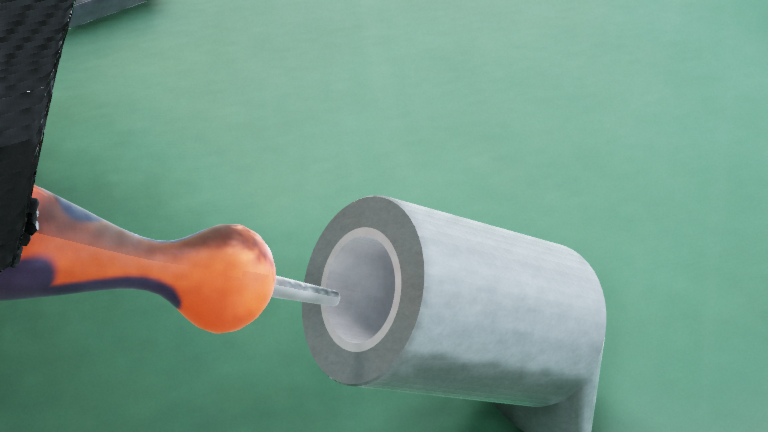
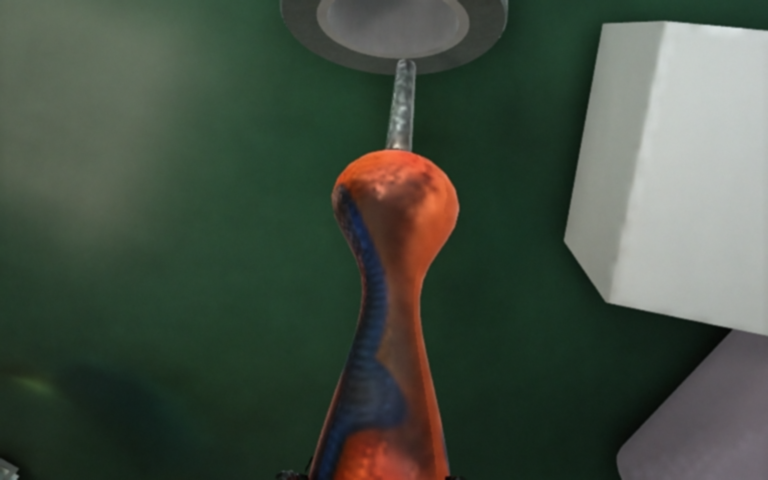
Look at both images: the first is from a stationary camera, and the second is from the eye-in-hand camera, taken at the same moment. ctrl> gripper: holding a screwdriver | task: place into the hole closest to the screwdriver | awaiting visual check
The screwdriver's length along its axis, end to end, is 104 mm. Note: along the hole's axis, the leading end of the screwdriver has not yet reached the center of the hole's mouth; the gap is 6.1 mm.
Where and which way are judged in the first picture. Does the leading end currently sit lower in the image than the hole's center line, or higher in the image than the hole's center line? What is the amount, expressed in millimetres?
lower, 2.7 mm
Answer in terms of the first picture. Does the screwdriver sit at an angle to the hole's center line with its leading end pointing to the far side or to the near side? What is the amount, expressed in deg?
near side, 1°
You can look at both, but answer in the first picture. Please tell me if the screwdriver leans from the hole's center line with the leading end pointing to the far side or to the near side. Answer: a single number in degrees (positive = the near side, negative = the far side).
1
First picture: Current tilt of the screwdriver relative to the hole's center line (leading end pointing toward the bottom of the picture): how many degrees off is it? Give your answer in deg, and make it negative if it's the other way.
-1
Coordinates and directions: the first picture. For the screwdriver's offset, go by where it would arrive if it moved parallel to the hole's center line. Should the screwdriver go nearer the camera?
No
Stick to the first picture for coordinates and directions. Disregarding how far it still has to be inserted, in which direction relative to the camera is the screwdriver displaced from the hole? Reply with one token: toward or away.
toward
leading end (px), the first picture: (336, 298)
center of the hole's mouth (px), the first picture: (358, 288)
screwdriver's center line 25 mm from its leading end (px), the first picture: (223, 279)
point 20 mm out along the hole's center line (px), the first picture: (275, 272)
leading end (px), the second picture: (406, 62)
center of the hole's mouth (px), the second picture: (392, 22)
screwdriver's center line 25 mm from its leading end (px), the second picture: (396, 206)
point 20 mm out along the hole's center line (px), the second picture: (385, 135)
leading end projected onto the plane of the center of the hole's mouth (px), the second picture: (408, 29)
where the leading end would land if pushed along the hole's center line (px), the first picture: (361, 303)
